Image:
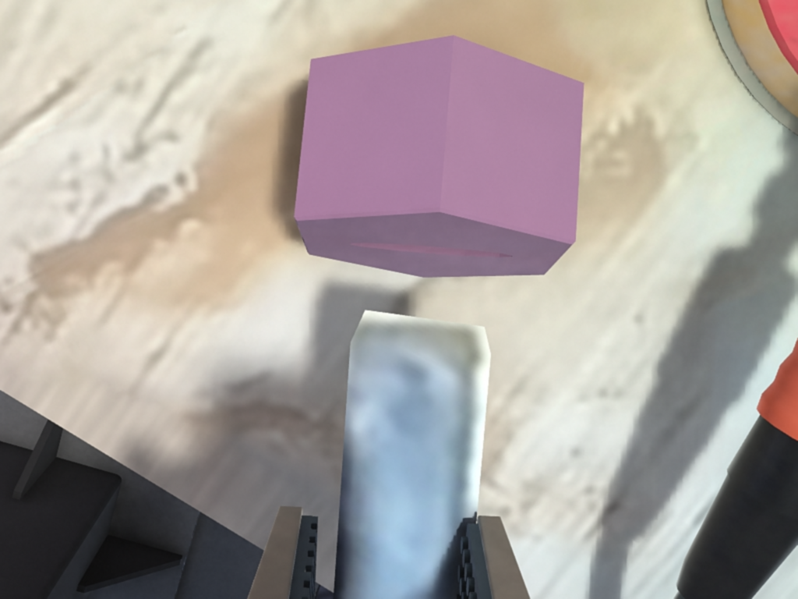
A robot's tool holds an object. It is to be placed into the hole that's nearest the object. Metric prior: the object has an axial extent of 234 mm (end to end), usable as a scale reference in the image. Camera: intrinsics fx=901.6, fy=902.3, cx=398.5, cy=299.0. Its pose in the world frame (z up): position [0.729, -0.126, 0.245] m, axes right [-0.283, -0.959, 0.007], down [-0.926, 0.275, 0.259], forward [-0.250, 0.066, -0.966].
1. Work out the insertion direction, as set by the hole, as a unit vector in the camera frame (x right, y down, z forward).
[0.08, -0.98, 0.16]
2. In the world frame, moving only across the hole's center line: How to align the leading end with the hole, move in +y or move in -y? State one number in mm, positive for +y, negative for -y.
0.1
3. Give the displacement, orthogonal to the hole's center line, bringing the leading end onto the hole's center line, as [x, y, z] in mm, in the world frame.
[-1.1, 0.1, -2.4]
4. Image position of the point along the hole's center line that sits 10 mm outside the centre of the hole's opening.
(426, 299)
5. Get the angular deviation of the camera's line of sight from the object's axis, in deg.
86°
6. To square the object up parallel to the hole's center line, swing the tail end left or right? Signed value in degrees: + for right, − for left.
1
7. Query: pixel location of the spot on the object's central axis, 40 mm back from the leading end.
(402, 526)
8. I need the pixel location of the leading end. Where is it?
(424, 316)
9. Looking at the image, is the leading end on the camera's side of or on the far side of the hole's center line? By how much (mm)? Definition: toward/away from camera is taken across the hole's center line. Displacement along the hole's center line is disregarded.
Camera's side, 2.7 mm
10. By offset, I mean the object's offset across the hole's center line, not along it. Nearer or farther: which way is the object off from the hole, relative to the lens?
Nearer
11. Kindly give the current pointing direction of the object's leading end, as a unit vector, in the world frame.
[0.87, -0.37, -0.34]
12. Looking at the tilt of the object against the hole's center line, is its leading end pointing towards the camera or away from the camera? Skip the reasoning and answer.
Towards
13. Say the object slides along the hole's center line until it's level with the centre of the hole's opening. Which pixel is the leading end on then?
(429, 247)
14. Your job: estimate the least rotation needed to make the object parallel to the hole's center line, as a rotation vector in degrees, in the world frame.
[2, 4, 1]
